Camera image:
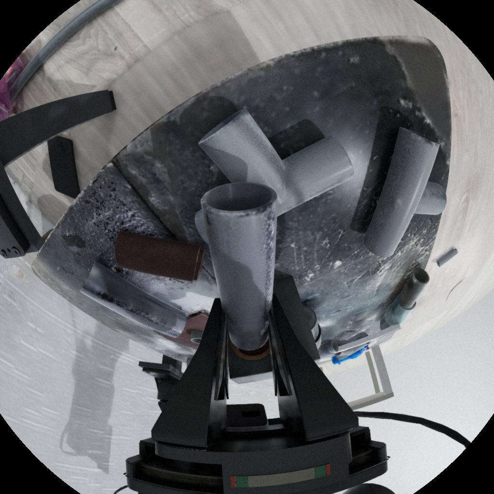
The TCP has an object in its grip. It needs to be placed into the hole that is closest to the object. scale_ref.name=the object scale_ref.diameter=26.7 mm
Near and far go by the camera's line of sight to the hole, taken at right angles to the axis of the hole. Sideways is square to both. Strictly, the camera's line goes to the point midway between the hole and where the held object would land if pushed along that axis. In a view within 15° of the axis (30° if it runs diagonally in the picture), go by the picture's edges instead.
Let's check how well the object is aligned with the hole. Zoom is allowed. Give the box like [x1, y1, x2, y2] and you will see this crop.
[150, 220, 320, 390]
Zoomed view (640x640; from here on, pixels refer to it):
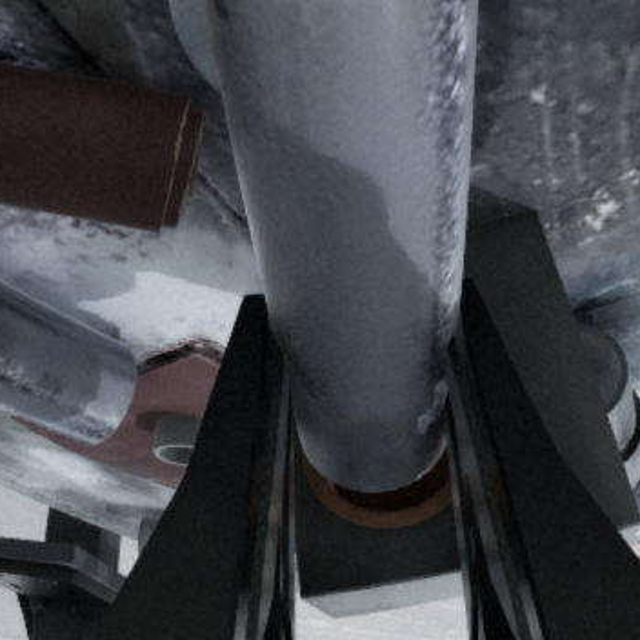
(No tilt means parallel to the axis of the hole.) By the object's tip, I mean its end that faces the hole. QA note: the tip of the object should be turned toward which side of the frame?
Right
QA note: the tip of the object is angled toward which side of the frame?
Left
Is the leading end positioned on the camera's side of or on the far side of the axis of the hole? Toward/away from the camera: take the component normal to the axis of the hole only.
Camera's side
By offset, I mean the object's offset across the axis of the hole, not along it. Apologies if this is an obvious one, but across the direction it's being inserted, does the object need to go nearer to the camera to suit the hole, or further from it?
further
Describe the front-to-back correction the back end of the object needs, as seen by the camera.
Leaning toward the camera
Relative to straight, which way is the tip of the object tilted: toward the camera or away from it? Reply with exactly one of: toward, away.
toward
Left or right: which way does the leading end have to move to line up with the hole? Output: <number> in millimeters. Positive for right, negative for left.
+1
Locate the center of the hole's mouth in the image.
(388, 444)
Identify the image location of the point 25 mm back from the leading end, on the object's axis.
(368, 351)
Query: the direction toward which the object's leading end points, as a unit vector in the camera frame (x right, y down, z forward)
[0.04, 0.78, 0.62]
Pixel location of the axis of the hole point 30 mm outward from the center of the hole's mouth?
(360, 383)
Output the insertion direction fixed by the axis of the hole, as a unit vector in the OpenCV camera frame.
[0.18, 0.71, 0.69]
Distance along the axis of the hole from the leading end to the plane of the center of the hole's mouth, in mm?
15 mm
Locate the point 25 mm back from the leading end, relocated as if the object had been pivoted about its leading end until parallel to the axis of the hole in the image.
(346, 366)
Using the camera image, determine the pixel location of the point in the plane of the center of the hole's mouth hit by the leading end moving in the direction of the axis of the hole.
(387, 453)
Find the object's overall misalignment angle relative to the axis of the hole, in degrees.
9
